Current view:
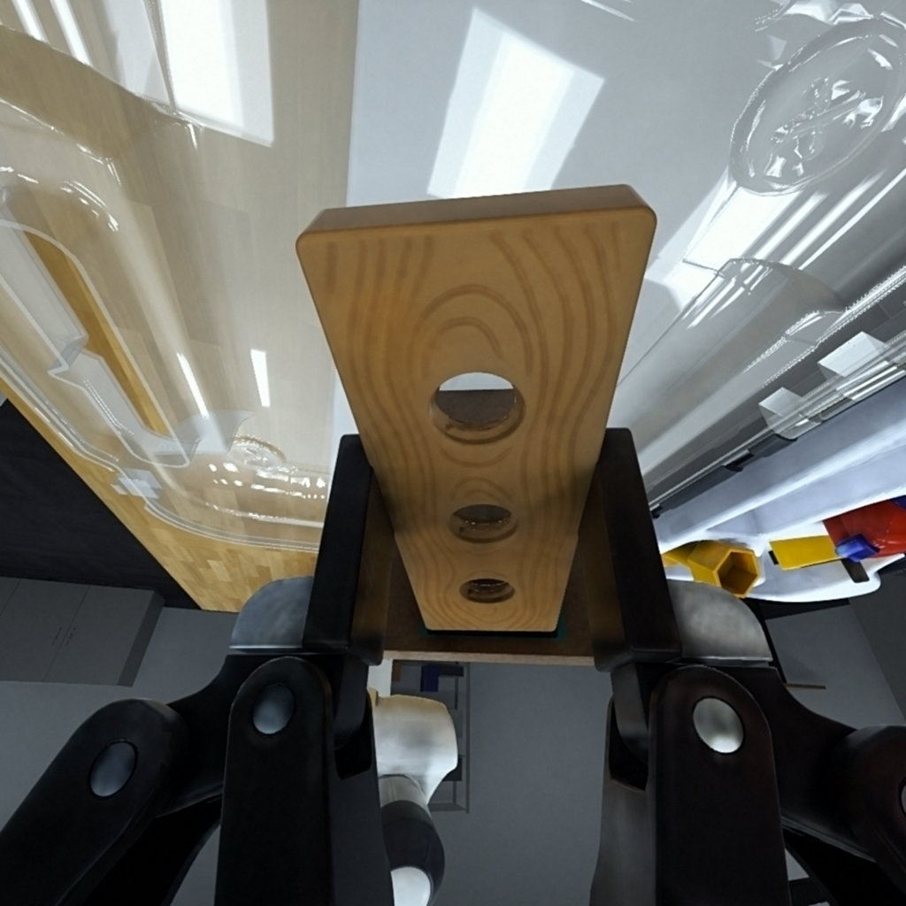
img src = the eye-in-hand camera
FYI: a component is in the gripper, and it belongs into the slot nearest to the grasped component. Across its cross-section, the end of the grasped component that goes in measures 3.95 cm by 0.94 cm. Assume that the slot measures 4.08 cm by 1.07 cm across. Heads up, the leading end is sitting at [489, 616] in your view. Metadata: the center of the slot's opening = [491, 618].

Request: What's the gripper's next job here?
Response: Swing the component's tail end 11° down in the image, pivoting on its leading end. Move the component 1 mm right. Then push it straight in.
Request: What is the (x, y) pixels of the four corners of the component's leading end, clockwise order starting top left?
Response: [429, 601], [551, 601], [555, 632], [426, 630]
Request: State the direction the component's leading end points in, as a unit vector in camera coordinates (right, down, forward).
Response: [0.09, 0.69, 0.72]
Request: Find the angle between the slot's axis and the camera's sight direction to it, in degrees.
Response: 10°
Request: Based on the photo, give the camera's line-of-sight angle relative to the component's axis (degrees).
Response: 22°
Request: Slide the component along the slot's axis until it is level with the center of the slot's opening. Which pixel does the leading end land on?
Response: [489, 617]
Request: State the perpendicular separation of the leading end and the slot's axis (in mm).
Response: 1 mm
